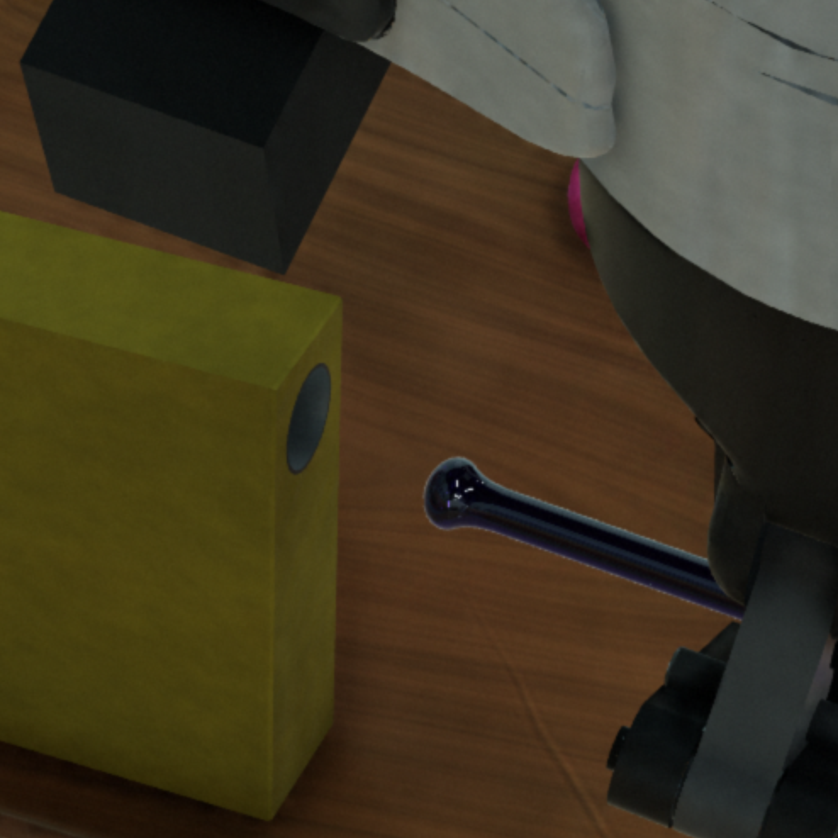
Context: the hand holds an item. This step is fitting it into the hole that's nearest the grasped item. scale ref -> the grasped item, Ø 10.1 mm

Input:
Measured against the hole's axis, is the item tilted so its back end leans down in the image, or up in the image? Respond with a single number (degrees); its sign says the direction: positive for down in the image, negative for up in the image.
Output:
+4
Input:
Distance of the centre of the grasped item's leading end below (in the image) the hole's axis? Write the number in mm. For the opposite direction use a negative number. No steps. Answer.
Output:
+4.5
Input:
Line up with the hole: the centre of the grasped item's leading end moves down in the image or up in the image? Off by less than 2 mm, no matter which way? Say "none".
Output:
up
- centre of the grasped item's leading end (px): x=427, y=484
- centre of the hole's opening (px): x=308, y=418
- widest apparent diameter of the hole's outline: 107 px
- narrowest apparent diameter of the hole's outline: 32 px
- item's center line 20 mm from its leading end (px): x=563, y=532
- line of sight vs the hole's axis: 72°
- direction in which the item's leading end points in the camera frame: [-0.90, -0.32, 0.30]
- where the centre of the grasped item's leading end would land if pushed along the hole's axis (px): x=295, y=449
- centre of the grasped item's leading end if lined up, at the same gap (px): x=440, y=453
